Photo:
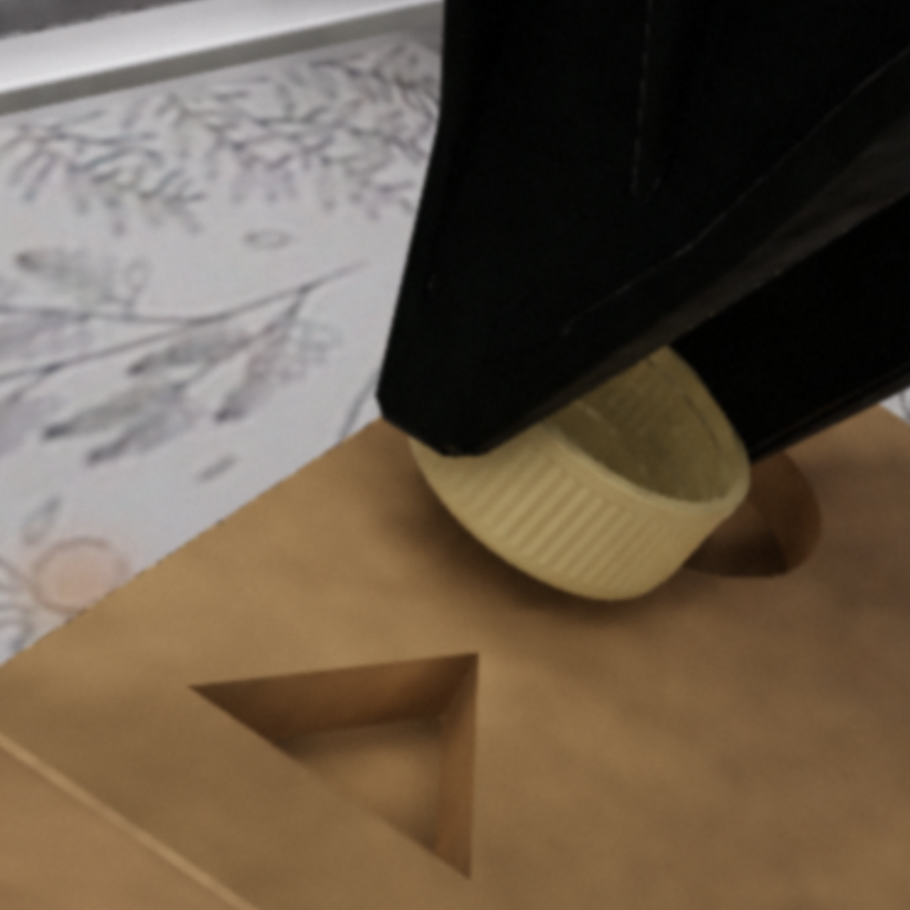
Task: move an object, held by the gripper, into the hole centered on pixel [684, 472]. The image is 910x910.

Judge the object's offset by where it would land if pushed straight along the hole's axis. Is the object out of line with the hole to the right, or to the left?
left
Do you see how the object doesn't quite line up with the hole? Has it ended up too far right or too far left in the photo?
It's ended up too far left.
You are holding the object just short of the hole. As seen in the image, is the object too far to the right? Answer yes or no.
No
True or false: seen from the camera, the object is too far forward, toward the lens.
True
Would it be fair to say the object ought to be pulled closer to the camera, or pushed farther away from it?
pushed
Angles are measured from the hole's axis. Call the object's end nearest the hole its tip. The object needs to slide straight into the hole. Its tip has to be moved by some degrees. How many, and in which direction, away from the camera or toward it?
5 degrees, away from the camera.
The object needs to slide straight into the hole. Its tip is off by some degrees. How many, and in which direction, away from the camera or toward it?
5 degrees, toward the camera.
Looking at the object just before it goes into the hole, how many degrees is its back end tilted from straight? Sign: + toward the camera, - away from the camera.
-5°
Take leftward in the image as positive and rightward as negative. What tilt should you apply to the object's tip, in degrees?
-11°
